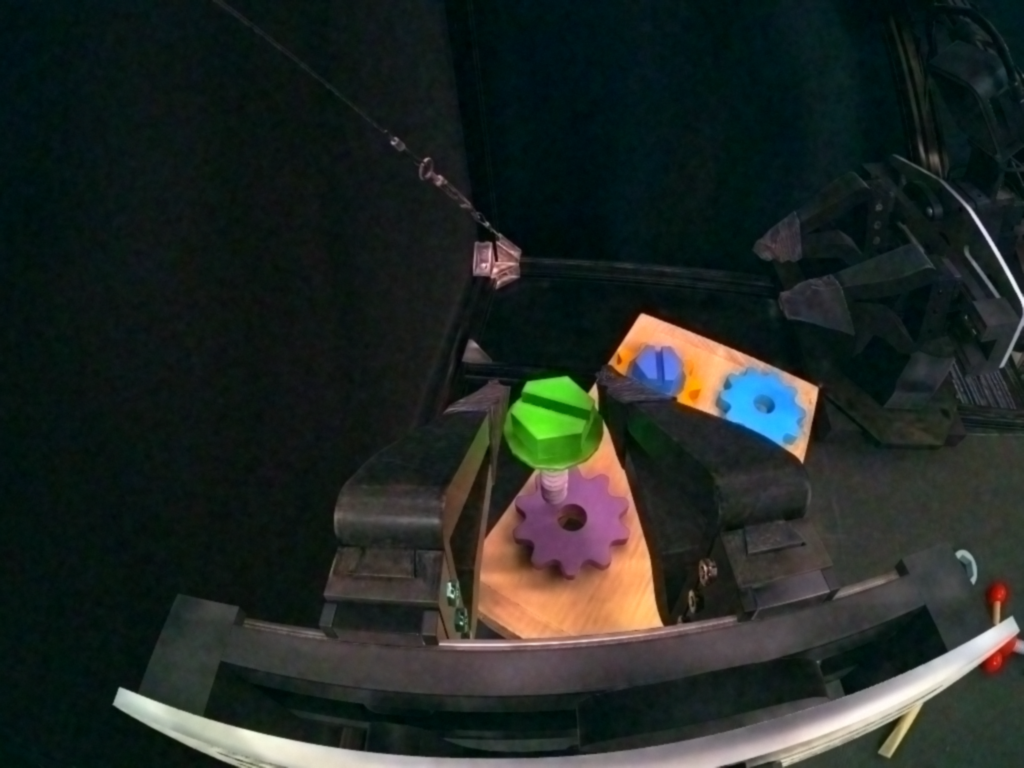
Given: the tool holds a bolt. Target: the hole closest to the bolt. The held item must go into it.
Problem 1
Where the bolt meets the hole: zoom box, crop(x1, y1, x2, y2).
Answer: crop(470, 410, 610, 550)
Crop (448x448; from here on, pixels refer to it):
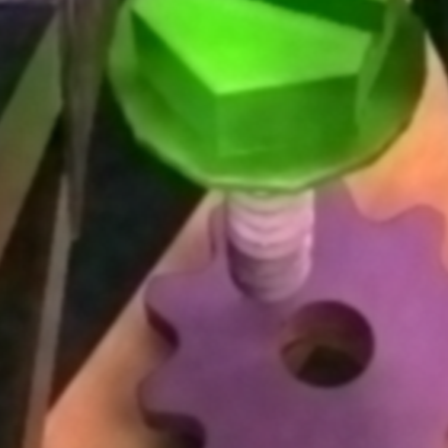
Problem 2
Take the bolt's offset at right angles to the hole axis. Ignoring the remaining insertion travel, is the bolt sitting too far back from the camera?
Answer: Yes.
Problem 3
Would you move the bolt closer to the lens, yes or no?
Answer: Yes
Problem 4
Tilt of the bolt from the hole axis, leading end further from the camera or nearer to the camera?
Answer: Nearer
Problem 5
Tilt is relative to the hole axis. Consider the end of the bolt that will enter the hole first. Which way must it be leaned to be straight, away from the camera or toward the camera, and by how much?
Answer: Away from the camera, 2°
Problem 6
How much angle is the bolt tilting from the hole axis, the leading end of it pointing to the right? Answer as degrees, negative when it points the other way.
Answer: 0
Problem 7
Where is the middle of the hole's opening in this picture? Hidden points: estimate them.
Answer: [326, 343]
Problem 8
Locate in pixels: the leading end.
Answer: [269, 267]
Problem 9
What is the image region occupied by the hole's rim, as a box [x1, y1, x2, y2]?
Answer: [278, 299, 374, 387]
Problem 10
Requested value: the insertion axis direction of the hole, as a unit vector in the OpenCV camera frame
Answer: [0.08, 0.63, 0.77]
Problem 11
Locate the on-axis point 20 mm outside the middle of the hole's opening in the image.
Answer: [331, 284]
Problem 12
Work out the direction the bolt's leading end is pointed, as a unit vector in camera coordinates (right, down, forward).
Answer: [0.08, 0.65, 0.75]
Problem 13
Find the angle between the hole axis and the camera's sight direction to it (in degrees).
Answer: 22°
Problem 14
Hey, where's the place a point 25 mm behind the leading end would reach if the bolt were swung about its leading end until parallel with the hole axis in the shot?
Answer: [268, 176]
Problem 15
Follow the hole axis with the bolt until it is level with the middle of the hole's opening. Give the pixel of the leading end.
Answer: [269, 311]
